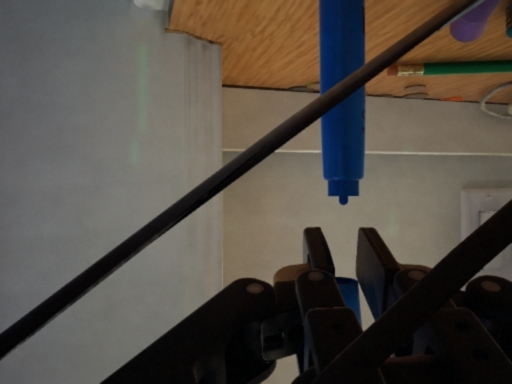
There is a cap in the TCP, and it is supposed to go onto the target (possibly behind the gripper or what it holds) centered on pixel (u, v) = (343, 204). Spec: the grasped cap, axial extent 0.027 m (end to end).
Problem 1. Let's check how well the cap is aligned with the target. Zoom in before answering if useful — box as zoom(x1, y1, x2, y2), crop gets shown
zoom(280, 190, 410, 320)
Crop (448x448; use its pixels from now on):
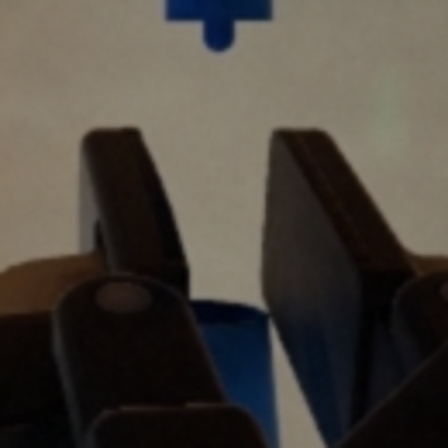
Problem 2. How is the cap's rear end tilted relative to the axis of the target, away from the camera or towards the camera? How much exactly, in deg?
0 degrees
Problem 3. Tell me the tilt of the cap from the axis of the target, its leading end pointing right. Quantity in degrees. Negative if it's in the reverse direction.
0
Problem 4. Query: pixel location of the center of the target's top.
[219, 50]
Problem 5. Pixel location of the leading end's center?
[204, 311]
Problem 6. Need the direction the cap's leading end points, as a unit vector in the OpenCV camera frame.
[-0.01, -1.00, 0.00]
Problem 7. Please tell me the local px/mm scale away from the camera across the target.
0.2
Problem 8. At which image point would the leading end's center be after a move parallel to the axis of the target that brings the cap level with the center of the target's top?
[202, 51]
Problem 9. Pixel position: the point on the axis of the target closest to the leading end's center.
[221, 305]
